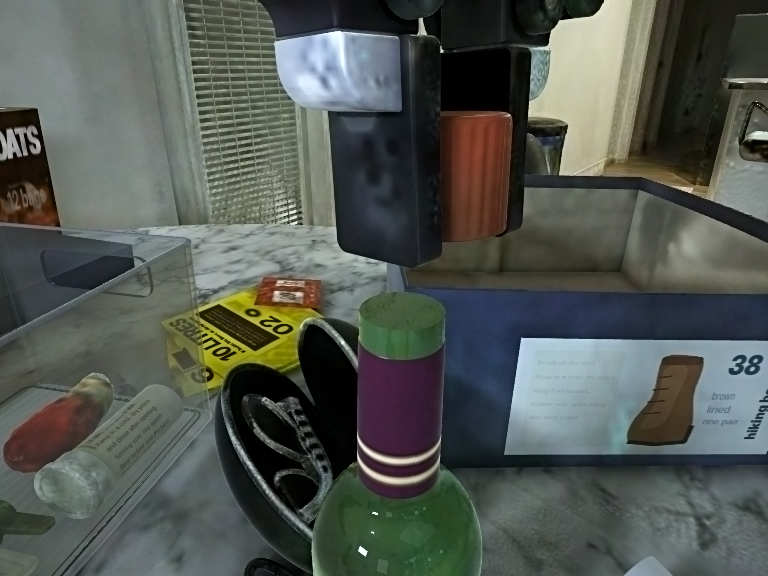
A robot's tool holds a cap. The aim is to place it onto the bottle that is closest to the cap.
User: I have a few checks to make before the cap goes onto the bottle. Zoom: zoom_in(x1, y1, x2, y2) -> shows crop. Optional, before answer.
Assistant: zoom_in(220, 0, 660, 440)
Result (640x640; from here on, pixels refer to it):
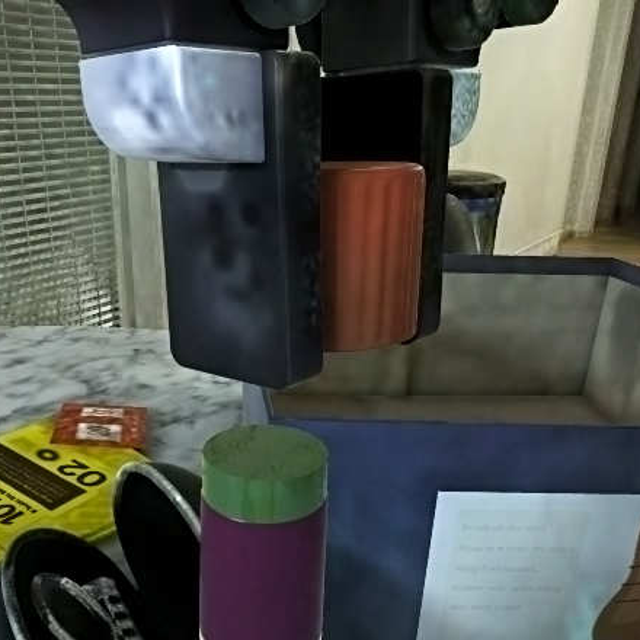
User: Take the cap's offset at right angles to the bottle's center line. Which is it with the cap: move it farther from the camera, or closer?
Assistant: Move it farther from the camera, 9 mm.
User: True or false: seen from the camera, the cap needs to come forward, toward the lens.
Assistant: False
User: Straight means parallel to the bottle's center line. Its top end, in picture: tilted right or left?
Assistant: left
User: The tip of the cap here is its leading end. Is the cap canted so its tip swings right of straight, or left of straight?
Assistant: Right
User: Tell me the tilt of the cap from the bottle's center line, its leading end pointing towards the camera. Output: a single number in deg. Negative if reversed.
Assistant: 2.9
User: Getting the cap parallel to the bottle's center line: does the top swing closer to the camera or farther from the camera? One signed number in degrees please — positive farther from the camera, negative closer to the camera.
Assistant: -2.9
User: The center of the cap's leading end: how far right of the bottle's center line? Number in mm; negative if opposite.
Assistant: 9
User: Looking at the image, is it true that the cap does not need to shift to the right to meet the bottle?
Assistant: Yes
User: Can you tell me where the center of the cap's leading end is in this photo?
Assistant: (328, 329)
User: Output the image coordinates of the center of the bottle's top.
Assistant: (265, 450)
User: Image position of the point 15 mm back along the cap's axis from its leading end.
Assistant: (330, 219)
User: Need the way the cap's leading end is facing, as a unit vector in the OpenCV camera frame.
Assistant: [0.02, 0.94, 0.35]
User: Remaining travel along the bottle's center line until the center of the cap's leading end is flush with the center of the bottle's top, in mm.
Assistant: 23 mm
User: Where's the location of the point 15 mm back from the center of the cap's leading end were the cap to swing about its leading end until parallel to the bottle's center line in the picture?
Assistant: (334, 220)
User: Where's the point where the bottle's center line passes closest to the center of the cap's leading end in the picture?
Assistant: (268, 311)
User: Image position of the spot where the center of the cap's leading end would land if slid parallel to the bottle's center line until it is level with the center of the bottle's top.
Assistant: (319, 477)
